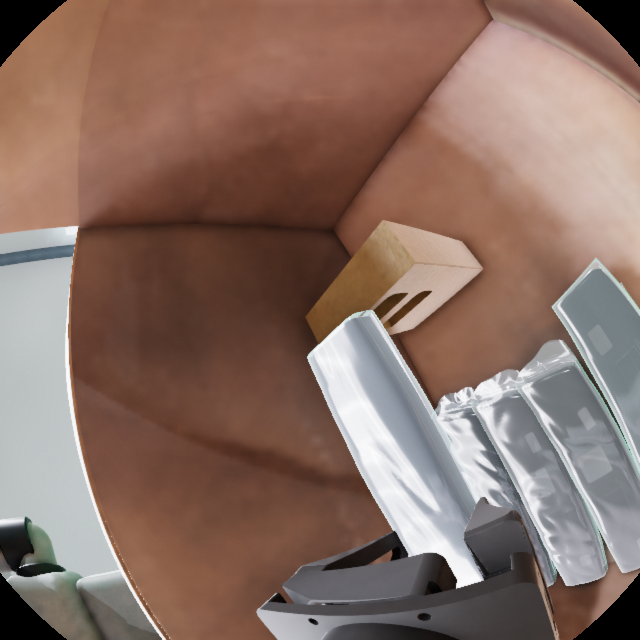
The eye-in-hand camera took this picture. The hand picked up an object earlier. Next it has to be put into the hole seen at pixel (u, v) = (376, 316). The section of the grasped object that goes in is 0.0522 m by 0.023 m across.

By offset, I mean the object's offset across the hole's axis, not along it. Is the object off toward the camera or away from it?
toward

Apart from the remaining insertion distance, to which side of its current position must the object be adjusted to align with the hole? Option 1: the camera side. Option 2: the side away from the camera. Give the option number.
2

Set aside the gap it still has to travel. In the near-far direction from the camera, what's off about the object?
It's too near the camera.

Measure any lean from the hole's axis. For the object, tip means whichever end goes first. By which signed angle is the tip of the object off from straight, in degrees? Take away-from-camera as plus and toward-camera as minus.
-1.5°

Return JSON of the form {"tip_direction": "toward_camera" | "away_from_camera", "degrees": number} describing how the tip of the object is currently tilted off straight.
{"tip_direction": "toward_camera", "degrees": 1.5}

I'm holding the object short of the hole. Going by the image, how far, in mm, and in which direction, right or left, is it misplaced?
28.2 mm, left

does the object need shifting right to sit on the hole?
yes
